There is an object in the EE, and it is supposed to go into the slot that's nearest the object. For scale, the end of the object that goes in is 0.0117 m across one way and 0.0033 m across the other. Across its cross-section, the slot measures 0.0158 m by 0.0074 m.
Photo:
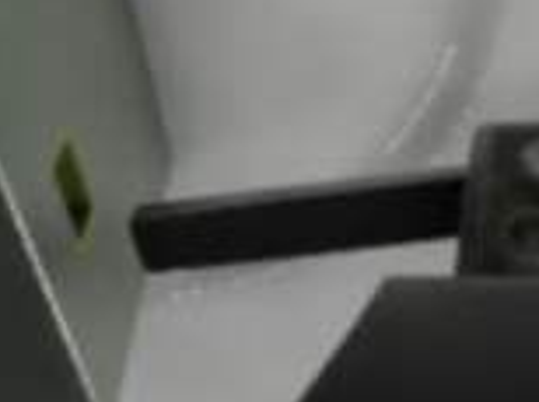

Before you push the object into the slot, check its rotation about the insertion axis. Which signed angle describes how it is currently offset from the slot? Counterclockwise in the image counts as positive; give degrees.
-10°
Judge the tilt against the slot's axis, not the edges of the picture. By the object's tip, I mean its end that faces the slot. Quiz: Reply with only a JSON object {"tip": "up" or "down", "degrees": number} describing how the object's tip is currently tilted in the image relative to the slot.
{"tip": "down", "degrees": 2}
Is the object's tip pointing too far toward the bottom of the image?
Yes
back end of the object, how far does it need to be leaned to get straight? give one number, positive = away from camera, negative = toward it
+7°
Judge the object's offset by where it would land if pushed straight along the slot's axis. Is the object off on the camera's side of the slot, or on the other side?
the other side
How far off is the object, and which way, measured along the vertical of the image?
8.2 mm toward the bottom
